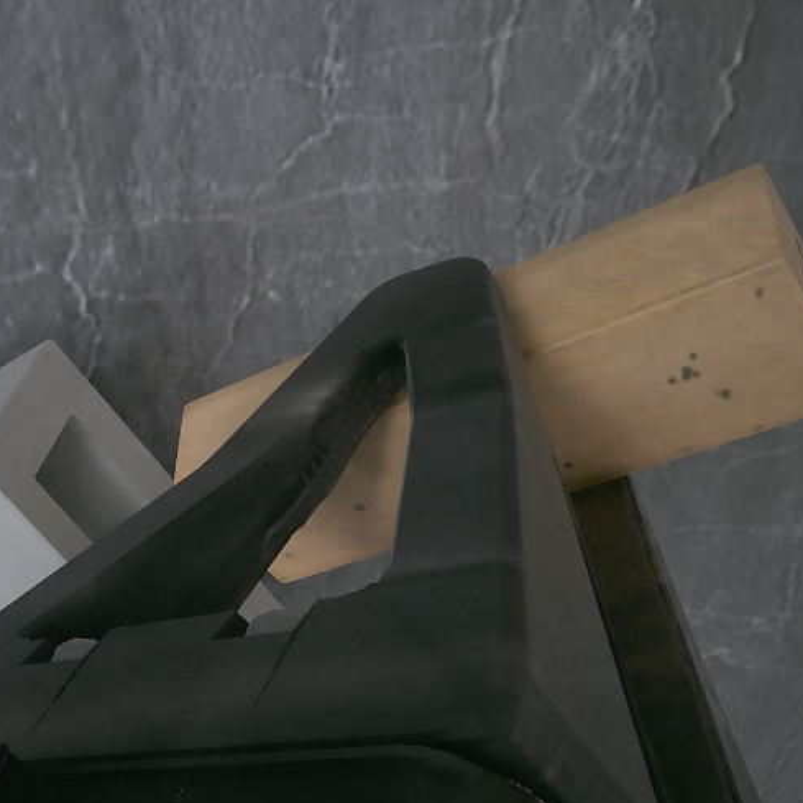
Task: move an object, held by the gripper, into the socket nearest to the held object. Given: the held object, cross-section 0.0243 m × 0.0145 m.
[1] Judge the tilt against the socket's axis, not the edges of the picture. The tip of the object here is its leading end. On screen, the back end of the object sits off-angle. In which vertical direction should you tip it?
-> Up
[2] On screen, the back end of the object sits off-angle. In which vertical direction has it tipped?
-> Down
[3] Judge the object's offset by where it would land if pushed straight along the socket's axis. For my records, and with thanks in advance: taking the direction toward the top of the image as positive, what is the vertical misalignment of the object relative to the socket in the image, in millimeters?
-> -5.5 mm
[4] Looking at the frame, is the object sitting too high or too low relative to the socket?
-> Too low
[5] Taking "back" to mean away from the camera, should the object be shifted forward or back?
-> forward
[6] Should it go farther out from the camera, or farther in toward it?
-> Farther in toward the camera, 1.9 mm.
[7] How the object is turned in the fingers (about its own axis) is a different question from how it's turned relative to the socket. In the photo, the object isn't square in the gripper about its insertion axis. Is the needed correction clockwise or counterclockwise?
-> Clockwise
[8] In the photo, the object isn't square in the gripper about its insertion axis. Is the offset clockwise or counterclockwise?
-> Counterclockwise
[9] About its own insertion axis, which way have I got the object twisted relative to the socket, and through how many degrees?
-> Counterclockwise, through 17 degrees.
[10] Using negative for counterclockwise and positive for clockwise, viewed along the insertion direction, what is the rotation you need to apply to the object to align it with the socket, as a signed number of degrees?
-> +17°
